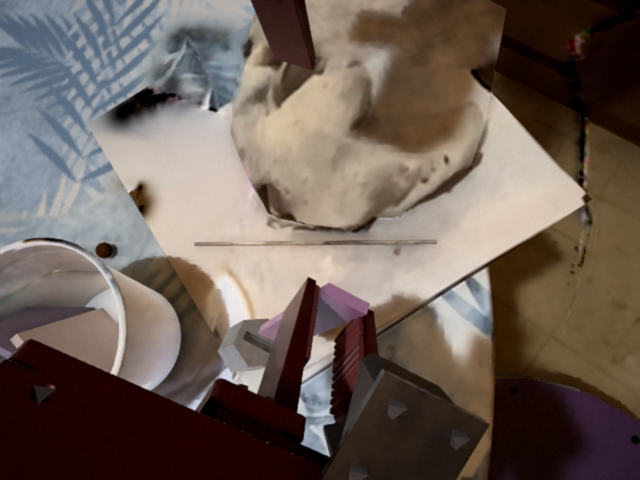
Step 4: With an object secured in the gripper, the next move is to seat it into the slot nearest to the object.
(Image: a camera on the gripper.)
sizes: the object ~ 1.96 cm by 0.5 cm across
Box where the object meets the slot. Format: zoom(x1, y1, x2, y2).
zoom(200, 300, 300, 400)
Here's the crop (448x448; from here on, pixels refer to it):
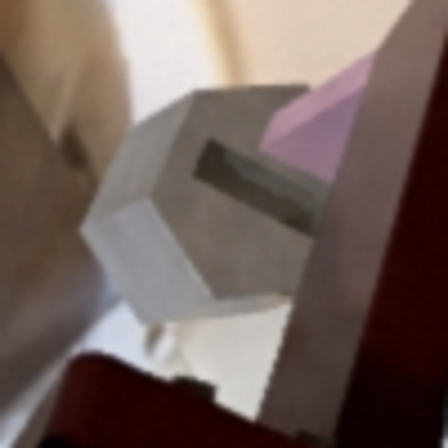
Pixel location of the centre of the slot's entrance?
(262, 188)
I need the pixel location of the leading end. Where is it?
(331, 163)
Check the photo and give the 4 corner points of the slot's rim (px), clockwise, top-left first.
(209, 137), (332, 200), (315, 240), (191, 176)
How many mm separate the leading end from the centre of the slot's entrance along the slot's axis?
31 mm
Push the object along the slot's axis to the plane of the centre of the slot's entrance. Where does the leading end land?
(251, 197)
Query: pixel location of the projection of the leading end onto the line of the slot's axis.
(343, 153)
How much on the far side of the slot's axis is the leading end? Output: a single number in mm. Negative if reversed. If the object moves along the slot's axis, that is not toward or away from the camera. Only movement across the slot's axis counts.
-2
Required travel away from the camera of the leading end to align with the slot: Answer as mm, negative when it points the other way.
2
